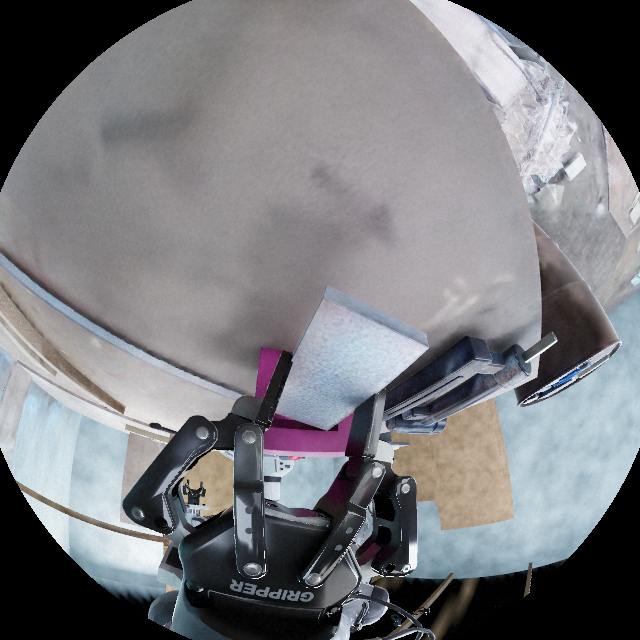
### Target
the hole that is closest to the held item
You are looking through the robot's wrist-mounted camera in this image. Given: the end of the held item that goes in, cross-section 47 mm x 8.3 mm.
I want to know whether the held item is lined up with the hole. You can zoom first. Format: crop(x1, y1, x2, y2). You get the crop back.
crop(170, 240, 400, 470)
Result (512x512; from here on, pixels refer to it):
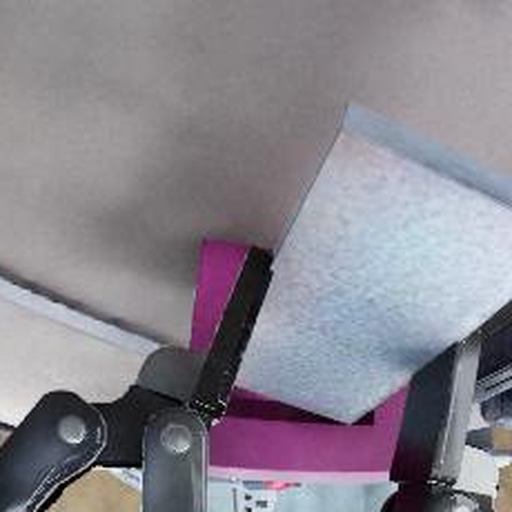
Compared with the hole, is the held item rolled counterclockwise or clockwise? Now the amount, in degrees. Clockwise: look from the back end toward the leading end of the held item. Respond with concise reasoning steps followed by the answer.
Across its leading end, its midline runs from (218, 367) to (352, 414)
Matched to the hole, that would run from (214, 383) to (353, 398)
So it's rolled about 14° clockwise
Answer: Clockwise, 14°
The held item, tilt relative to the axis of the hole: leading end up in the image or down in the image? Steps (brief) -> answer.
Leading end at (286, 392)
50 mm back along its center line: (345, 327)
If it were straight, that would be at (329, 344)
The difference has a component of 20.0 px up in the image
At about 3.83 px/mm, that's 20.0 / 3.83 = 5.2 mm
Its back end leans asin(5.2 / 50) = 6° that way, so its leading end points down in the image
Answer: Down
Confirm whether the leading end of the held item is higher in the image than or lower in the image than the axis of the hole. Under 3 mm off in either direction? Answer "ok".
ok
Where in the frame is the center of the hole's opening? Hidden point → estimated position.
(300, 403)
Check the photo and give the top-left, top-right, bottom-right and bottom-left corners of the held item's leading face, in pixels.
(222, 356), (354, 403), (350, 425), (214, 378)
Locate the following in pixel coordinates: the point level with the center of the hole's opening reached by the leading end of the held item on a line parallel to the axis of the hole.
(282, 396)
